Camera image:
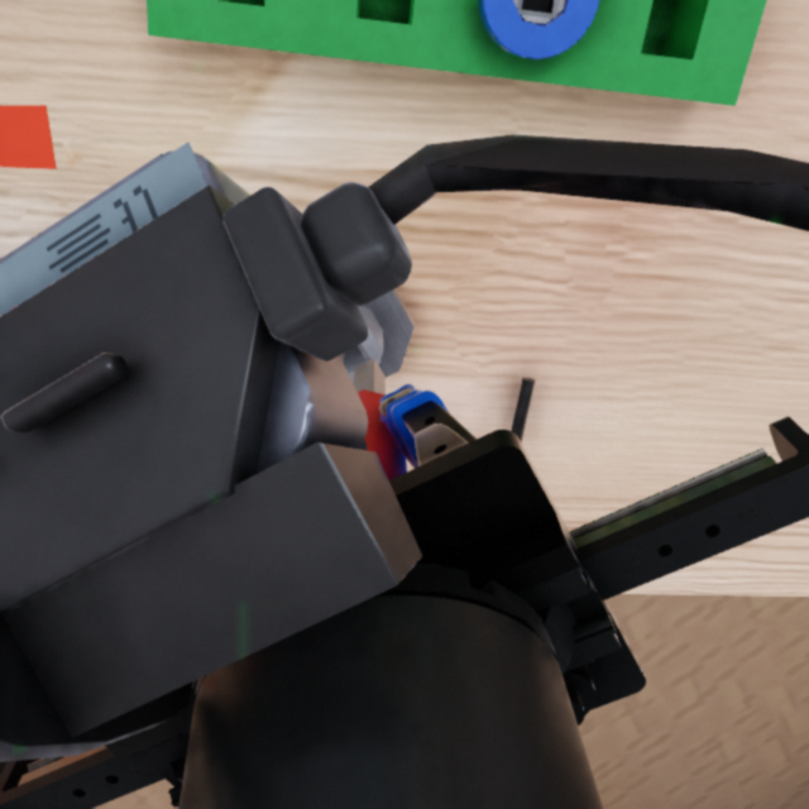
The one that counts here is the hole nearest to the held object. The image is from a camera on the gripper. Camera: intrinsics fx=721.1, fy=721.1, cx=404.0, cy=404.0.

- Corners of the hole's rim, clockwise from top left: [323, 349], [353, 333], [370, 361], [341, 376]
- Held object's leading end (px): [369, 370]
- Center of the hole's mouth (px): [347, 355]
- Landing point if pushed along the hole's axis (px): [370, 347]
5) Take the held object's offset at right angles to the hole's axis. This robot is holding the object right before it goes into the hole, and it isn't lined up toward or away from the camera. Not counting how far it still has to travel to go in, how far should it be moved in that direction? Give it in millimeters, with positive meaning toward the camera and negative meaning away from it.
-3 mm
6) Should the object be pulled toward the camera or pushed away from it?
pushed
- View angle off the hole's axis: 23.7 degrees
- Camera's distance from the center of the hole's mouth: 25.8 cm
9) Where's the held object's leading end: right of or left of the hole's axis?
Right
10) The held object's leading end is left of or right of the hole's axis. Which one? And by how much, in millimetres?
8 mm right
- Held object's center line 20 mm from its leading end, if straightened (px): [368, 397]
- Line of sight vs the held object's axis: 24.9 degrees
